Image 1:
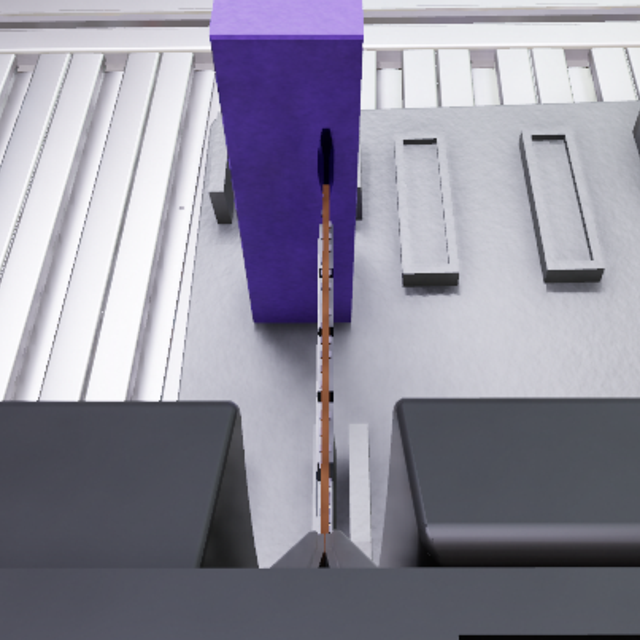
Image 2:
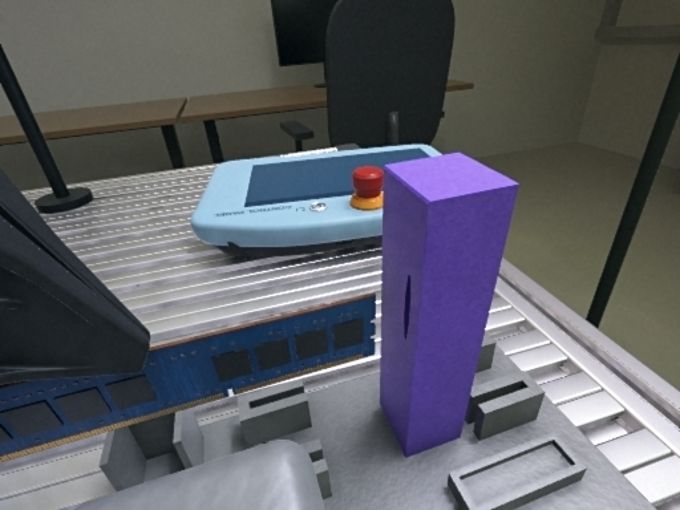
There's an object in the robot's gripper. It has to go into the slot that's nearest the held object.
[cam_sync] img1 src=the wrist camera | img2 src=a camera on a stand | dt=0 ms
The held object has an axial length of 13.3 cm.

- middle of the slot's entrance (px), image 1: x=325, y=165
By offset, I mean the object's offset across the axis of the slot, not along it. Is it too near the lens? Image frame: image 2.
No
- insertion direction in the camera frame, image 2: [0.95, -0.21, 0.23]
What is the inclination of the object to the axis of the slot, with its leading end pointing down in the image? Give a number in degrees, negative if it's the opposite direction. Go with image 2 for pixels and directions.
0
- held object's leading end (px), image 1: x=326, y=219
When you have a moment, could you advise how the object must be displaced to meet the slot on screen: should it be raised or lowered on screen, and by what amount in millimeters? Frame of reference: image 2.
Raised, 2.8 mm
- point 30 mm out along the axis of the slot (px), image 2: x=329, y=329
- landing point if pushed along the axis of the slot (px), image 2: x=406, y=316
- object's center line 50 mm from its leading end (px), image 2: x=236, y=362
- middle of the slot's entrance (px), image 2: x=407, y=308
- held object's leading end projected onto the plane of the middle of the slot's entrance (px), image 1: x=326, y=174
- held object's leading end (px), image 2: x=374, y=325
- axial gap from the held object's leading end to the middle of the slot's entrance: 12.9 mm
